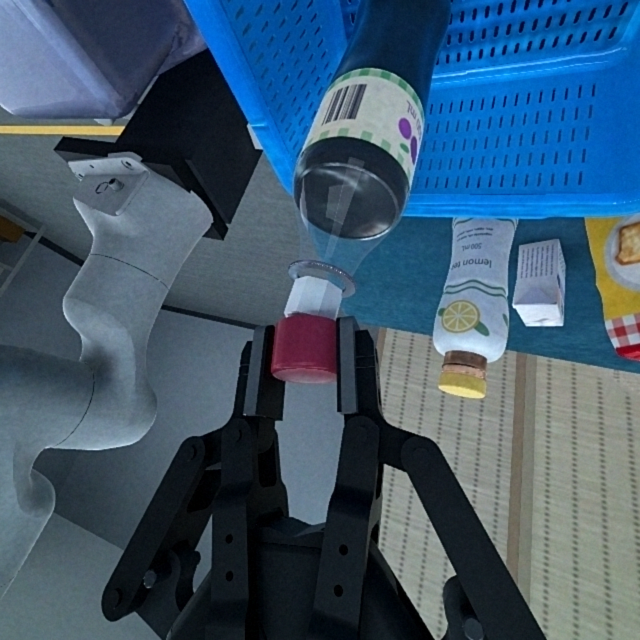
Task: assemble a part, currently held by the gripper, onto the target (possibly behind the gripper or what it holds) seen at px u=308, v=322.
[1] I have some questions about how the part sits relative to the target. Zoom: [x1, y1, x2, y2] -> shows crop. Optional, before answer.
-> [250, 270, 360, 380]
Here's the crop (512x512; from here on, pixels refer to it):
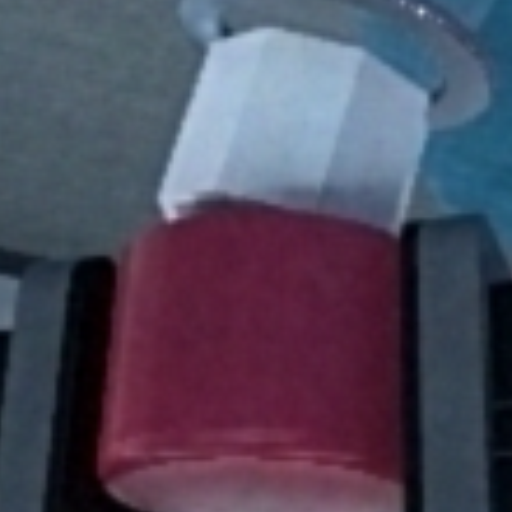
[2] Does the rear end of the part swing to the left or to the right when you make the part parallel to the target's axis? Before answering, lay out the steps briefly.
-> Leading end at (278, 277)
20 mm back along its center line: (266, 488)
If it were straight, that would be at (214, 485)
The difference has a component of 50.5 px to the right
At about 11.38 px/mm, that's 50.5 / 11.38 = 4.4 mm
Its rear end leans asin(4.4 / 20) = 13° that way, so its leading end points to the left
=> Left
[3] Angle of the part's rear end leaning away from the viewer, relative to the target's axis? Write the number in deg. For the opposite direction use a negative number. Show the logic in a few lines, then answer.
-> If it were straight, the part would be seen about 74° from end-on
It's seen about 67° from end-on
Its rear end leans 74 - 67 = 7° toward the viewer, so its leading end points away from the viewer
=> -7
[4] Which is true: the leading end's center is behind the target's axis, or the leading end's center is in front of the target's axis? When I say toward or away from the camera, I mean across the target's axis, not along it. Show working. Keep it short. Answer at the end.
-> Leading end at (278, 277), target at (273, 242)
Gap along the axis ≈ 5.1 mm
Pushed straight on, it lands at (294, 227)
Its miss has a component of 21.1 px toward the viewer
Scale that way ≈ 3.07 px/mm
Offset = 21.1 / 3.07 = 6.9 mm
=> In front
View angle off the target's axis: 73°
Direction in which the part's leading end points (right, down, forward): [0.04, -0.91, 0.42]
